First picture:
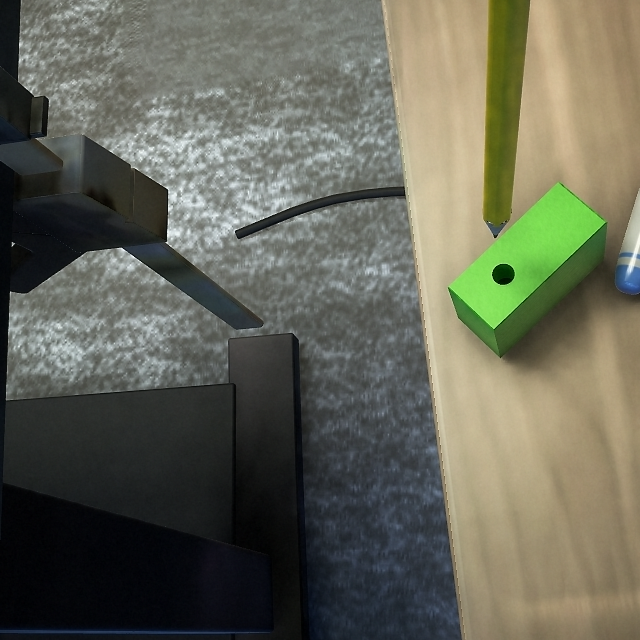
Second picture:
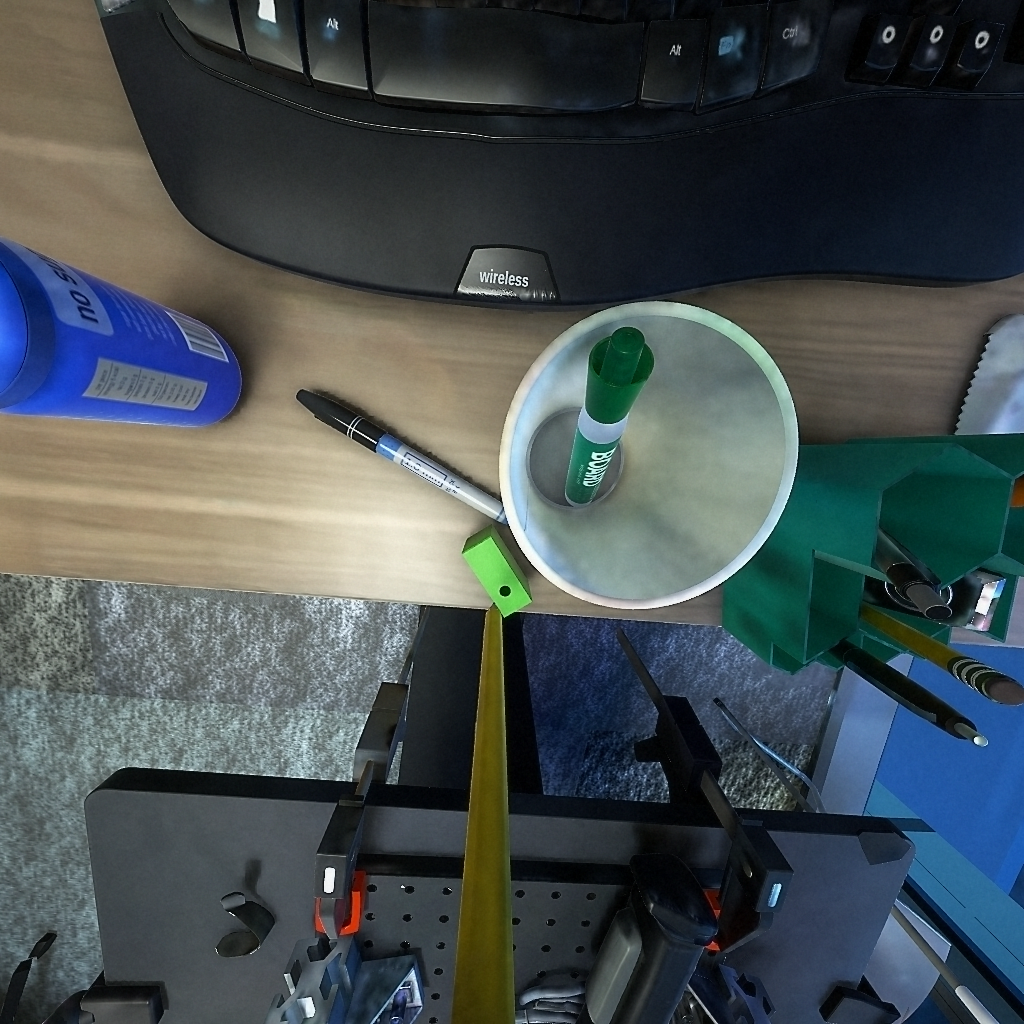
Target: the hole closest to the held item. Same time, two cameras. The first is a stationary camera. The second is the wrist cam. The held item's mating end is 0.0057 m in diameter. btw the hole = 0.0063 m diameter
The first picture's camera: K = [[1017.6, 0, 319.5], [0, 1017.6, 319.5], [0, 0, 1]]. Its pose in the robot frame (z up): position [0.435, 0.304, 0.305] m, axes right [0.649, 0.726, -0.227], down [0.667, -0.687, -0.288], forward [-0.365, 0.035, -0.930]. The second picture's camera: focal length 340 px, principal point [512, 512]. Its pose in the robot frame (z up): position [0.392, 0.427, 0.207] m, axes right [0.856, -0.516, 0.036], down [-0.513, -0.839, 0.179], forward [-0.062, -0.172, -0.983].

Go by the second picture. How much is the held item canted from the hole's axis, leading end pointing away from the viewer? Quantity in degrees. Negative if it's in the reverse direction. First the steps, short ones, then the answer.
If it were straight, the held item would be seen about 25° from end-on
It's seen about 20° from end-on
Its rear end leans 25 - 20 = 5° toward the viewer, so its leading end points away from the viewer
Answer: 5
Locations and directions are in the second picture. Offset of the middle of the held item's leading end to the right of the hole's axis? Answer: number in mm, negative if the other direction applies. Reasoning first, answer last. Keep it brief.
Leading end at [494, 602], hole at [505, 591]
Gap along the axis ≈ 14.2 mm
Pushed straight in, it lands at [494, 591]
Its miss has a component of 10.6 px to the left
Scale that way ≈ 1.82 px/mm
Offset = 10.6 / 1.82 = 5.8 mm
Answer: -5.8
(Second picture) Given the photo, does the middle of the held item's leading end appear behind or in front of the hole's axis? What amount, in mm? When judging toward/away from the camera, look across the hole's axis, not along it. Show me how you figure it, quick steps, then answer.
The second picture: leading end at [494, 602], hole at [505, 591]
The first picture: leading end at [495, 237], hole at [503, 274]
Let g be the gap along the axis, d the offset away from the second picture's camera, and s the offset to the right in the second picture
s ≈ -5.8 mm
In the second picture it looks 5.4 mm out along the axis: 0.4 g + 0.92 d + 0.03 s = 5.4
In the first picture it looks -0.4 mm across the axis (right is positive): -1.0 d + 0.07 s = -0.4
Solving: g = 13.9 mm, d = 0.0 mm
Answer: 0.0 mm
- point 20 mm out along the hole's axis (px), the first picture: [498, 249]
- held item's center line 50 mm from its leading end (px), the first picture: [500, 152]
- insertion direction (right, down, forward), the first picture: [0.23, 0.29, 0.93]
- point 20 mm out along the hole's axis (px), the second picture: [505, 607]
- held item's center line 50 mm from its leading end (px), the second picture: [492, 652]
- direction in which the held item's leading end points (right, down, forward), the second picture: [-0.04, -0.09, 0.99]
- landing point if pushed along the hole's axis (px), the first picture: [498, 255]
